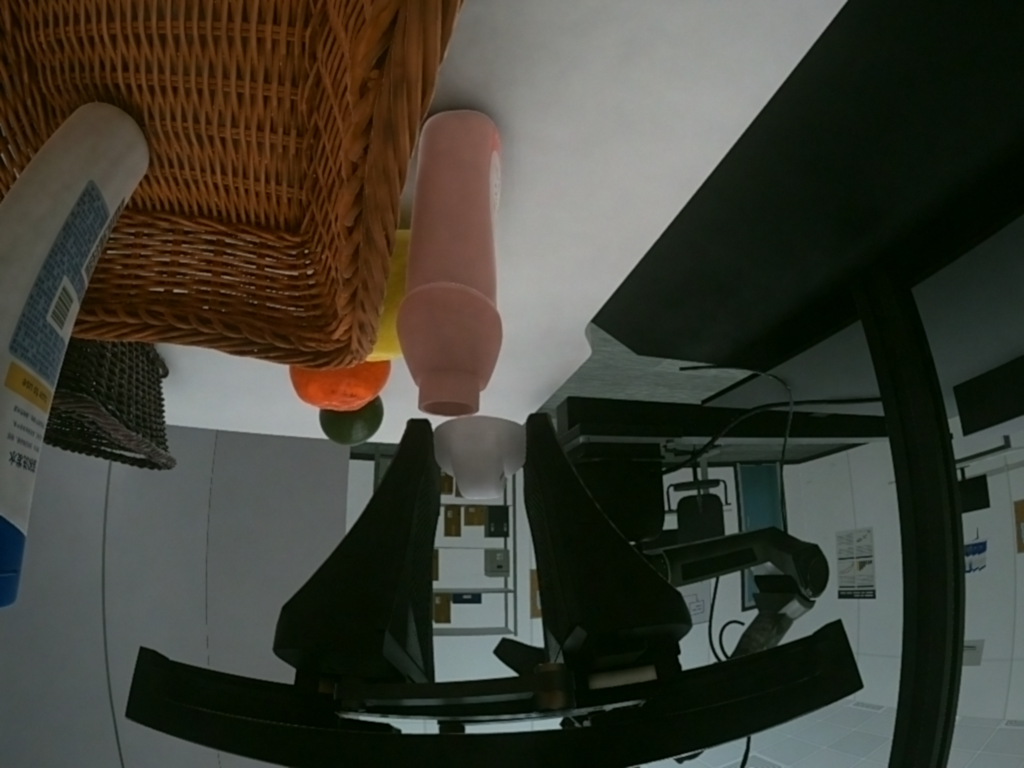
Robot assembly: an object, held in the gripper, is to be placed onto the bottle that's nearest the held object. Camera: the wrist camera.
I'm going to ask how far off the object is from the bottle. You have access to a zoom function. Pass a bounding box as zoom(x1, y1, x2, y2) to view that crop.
zoom(380, 350, 590, 560)
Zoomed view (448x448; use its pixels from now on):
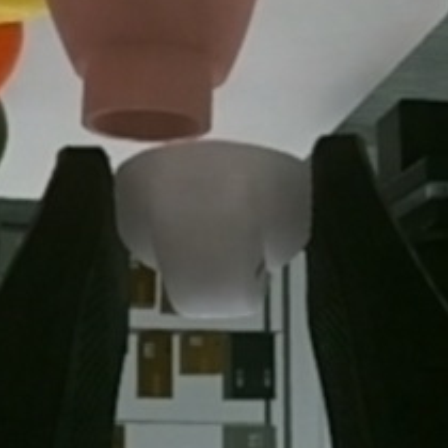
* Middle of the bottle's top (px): (146, 126)
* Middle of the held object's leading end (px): (215, 177)
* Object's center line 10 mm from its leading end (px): (214, 245)
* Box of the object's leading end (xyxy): [113, 135, 316, 211]
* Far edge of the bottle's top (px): (148, 143)
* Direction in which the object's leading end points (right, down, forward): [-0.02, -0.88, 0.47]
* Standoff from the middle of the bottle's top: 8.1 mm
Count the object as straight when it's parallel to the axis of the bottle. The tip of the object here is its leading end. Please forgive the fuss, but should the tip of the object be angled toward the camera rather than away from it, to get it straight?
Yes
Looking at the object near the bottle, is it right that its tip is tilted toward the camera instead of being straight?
No
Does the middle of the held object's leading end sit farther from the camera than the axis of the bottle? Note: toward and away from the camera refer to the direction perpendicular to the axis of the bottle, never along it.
No
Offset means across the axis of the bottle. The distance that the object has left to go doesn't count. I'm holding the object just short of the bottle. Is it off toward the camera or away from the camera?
It's off toward the camera.
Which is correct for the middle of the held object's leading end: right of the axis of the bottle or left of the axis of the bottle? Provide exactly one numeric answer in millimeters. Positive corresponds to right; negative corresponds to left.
+9.8
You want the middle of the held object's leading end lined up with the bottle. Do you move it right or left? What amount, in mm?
9.8 mm left
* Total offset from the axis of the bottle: 10.3 mm
